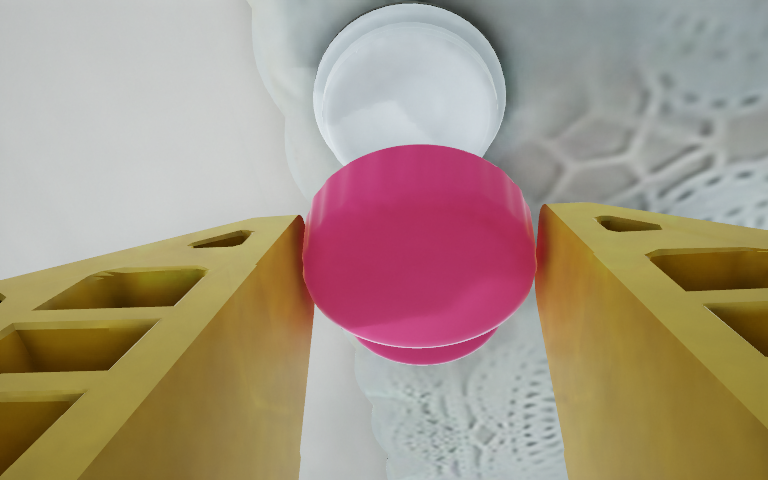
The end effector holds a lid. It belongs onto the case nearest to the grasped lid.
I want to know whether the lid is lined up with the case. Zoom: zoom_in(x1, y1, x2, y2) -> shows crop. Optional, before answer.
zoom_in(260, 0, 680, 420)
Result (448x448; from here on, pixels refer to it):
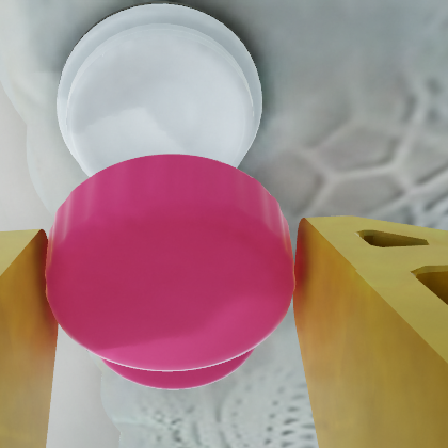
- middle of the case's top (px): (159, 128)
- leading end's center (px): (168, 248)
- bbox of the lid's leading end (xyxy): [48, 151, 289, 325]
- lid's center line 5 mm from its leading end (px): (169, 279)
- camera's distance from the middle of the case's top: 10.4 cm
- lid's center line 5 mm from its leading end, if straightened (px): (169, 274)
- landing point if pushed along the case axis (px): (164, 159)

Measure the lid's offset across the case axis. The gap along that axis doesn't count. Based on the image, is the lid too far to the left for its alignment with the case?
No

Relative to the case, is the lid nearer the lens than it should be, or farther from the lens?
Farther

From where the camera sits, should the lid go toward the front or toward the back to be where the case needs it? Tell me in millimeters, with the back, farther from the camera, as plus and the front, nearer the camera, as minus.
-5.0 mm

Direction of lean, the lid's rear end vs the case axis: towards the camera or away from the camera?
away
